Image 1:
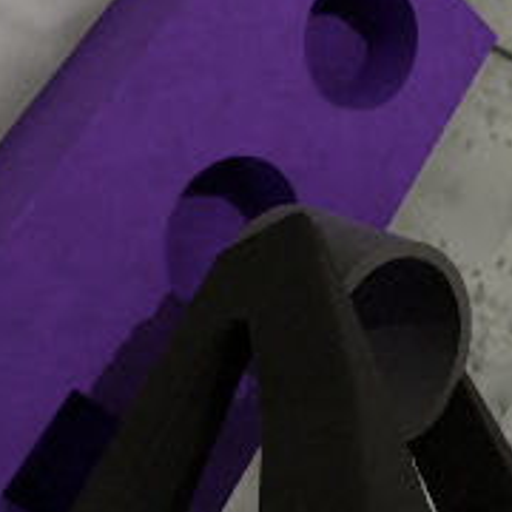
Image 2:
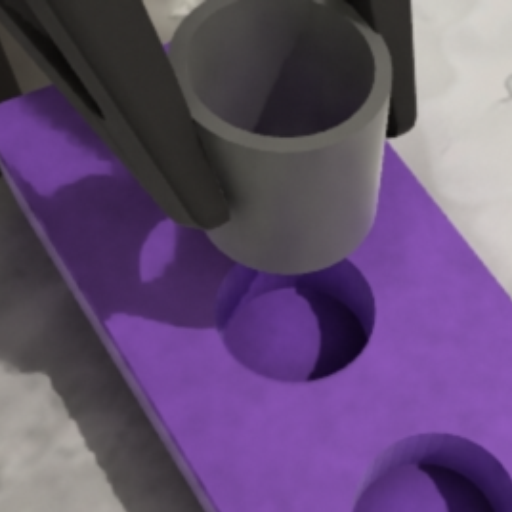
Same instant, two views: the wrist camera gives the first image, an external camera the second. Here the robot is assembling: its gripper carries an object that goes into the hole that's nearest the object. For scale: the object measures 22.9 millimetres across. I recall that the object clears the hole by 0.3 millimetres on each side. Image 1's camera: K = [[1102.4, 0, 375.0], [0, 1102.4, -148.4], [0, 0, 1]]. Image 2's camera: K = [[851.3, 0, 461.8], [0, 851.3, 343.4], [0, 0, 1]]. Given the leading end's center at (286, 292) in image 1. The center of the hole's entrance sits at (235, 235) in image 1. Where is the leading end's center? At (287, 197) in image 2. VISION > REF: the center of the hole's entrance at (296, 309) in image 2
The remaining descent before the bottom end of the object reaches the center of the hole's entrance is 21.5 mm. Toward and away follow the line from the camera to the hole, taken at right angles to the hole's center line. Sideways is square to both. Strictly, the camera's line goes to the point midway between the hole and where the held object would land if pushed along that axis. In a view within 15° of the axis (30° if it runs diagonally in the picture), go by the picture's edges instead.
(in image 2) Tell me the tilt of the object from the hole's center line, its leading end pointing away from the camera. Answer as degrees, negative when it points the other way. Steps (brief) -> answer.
Leading end at (287, 197)
20 mm back along its center line: (283, 89)
If it were straight, that would be at (285, 89)
The difference has a component of 0.3 px towards the camera
At about 7.15 px/mm, that's 0.3 / 7.15 = 0.0 mm
Its rear end leans asin(0.0 / 20) = 0° that way
Answer: 0

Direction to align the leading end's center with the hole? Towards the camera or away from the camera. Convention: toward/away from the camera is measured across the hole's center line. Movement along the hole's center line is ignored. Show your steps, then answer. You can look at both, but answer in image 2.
Image 2: leading end at (287, 197), hole at (296, 309)
Image 1: leading end at (286, 292), hole at (235, 235)
Let g be the gap along the axis, d the offset away from image 2's camera, and s the offset to the right in image 2
s ≈ -0.9 mm
In image 2 it looks 14.5 mm out along the axis: 0.47 g + 0.88 d + 0.01 s = 14.5
In image 1 it looks 9.2 mm out along the axis: 0.54 g - 0.59 d - 0.6 s = 9.2
Solving: g = 21.5 mm, d = 5.0 mm
Answer: towards
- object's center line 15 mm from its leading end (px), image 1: (352, 322)
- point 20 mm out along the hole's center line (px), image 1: (307, 264)
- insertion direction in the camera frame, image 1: [-0.60, 0.08, 0.80]
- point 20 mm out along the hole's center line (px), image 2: (295, 236)
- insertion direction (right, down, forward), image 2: [-0.17, 0.43, 0.89]
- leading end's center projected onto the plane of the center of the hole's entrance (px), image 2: (289, 280)
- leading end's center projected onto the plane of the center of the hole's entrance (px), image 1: (209, 257)

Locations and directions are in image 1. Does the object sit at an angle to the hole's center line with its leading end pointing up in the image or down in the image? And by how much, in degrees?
0 degrees
